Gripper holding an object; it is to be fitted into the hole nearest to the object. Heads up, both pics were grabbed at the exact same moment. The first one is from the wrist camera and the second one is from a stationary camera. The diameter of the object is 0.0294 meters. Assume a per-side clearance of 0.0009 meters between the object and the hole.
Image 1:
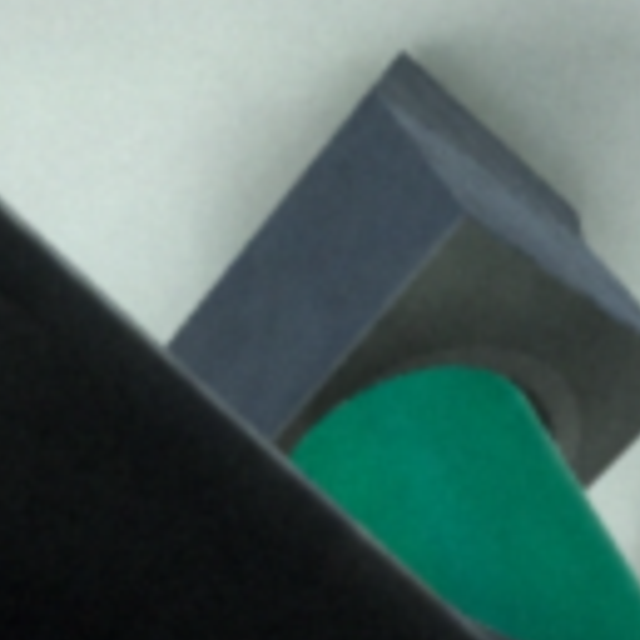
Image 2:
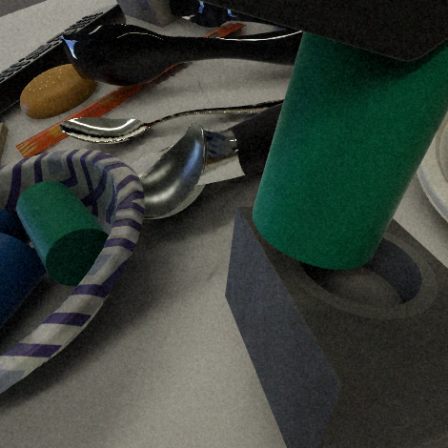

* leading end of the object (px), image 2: [313, 228]

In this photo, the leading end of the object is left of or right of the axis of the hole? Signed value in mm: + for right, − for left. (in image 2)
-13

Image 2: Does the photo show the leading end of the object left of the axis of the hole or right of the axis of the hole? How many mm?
left, 13 mm
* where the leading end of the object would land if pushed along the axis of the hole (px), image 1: [384, 416]
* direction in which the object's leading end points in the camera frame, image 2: [-0.27, 0.80, 0.53]

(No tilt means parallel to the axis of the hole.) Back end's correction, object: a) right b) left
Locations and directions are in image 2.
b
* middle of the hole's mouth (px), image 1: [438, 474]
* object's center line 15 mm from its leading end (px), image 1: [461, 584]
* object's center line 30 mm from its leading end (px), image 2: [363, 102]
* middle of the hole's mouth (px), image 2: [358, 261]

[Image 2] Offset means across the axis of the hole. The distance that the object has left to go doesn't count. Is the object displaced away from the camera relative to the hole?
No
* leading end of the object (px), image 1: [407, 466]
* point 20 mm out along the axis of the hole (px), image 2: [383, 190]
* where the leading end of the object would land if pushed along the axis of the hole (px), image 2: [306, 256]
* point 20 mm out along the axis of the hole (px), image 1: [502, 606]
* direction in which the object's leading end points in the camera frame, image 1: [-0.37, -0.59, 0.71]

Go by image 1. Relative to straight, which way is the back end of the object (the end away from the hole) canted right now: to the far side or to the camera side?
Far side

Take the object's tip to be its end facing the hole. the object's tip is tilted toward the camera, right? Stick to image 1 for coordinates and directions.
yes
